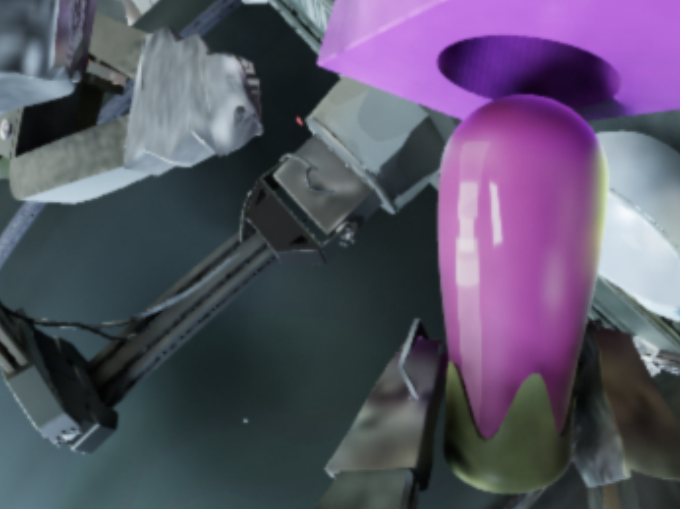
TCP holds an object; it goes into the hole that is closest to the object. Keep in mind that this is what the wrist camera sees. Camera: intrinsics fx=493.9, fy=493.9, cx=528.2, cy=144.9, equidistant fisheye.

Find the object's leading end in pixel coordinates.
[528, 99]
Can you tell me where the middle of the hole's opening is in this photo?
[528, 77]
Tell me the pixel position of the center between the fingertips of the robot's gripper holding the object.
[511, 337]
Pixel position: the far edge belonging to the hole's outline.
[525, 106]
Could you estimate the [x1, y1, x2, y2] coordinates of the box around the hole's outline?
[437, 35, 621, 108]
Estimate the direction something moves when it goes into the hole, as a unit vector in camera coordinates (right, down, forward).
[0.12, -0.96, 0.24]
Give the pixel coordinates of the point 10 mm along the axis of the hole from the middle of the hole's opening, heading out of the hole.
[521, 128]
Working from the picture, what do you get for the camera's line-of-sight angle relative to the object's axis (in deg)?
71
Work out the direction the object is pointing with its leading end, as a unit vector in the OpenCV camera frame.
[0.06, -0.97, 0.24]
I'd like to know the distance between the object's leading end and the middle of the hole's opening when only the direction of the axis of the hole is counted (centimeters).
0.28
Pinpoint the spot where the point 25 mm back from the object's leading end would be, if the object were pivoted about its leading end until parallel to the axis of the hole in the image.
[511, 228]
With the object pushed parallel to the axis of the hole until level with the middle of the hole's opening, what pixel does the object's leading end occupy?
[530, 86]
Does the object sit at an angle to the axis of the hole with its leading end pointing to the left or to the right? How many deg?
4 degrees left
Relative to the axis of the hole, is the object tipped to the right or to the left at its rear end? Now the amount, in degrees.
4 degrees right
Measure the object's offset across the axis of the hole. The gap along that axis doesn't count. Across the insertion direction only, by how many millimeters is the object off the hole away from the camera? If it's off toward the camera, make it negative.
+4.4 mm
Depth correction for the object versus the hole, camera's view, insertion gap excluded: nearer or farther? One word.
nearer
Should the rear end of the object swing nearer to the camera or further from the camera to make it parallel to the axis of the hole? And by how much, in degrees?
0 degrees
